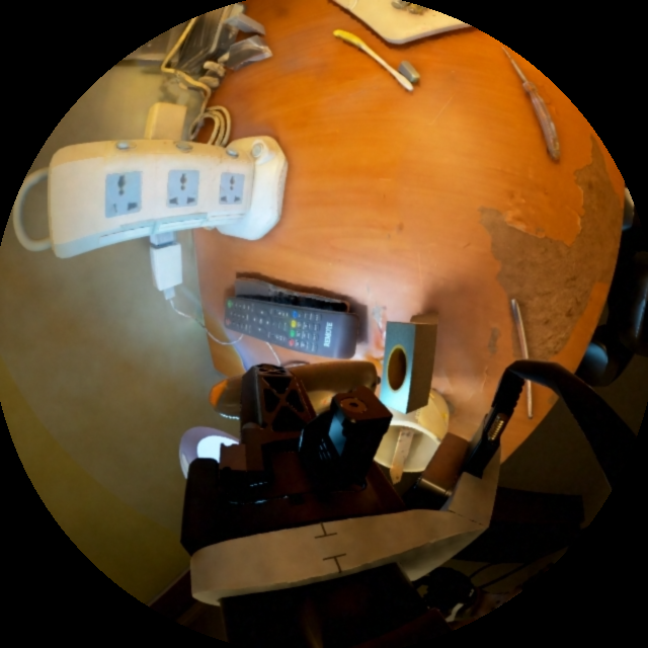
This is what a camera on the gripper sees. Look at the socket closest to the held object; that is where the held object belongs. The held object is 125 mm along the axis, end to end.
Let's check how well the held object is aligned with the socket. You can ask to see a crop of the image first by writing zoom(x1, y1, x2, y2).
zoom(240, 300, 490, 550)
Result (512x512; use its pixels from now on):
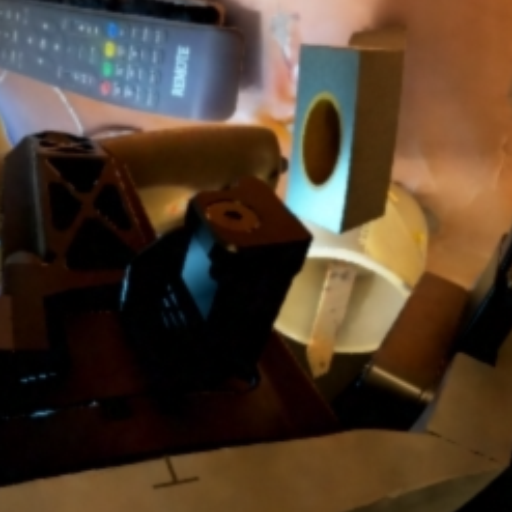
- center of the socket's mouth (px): [321, 143]
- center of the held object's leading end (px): [283, 164]
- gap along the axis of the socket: 24.7 mm
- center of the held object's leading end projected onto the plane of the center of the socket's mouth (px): [324, 156]
